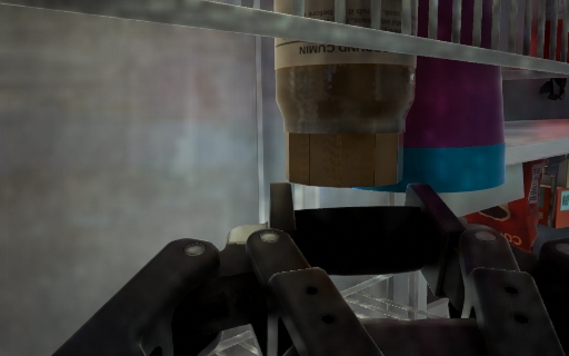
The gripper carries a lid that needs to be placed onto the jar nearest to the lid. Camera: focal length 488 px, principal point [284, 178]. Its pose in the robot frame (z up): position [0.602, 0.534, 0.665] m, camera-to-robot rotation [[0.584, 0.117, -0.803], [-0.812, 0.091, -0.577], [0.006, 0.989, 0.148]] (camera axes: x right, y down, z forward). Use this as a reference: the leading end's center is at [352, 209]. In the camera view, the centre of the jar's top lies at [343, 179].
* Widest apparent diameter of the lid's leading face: 134 px
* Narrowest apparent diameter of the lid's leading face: 6 px
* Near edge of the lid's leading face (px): [352, 206]
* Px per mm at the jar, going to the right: 3.1
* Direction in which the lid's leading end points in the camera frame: [-0.03, -0.99, 0.11]
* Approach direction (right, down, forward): [-0.01, -0.99, -0.15]
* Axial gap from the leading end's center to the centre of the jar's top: 10.1 mm
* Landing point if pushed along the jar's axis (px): [352, 179]

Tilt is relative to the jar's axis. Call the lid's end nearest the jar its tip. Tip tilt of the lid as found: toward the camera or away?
As found, the tip is tilted 15° away from the camera.

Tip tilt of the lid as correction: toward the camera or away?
As correction, the tip should be tilted 15° toward the camera.

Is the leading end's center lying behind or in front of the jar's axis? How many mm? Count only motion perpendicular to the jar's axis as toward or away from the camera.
Can't tell exactly from this view: somewhere between 6.0 mm in front and 5.0 mm behind. A closer look or another angle would help.

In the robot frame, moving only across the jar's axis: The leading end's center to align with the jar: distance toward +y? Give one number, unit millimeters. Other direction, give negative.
1.9

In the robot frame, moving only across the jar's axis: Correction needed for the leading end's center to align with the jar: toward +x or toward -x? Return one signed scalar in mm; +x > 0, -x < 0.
-2.3

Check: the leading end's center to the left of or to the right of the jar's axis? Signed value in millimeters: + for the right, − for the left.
3.0

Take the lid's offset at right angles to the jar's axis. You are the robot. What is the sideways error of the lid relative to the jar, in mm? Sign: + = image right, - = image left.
+3.0 mm

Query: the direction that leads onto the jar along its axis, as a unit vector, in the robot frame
[0.00, 0.00, -1.00]

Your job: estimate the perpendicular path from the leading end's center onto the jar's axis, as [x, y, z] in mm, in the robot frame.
[-2.3, 1.9, 0.0]
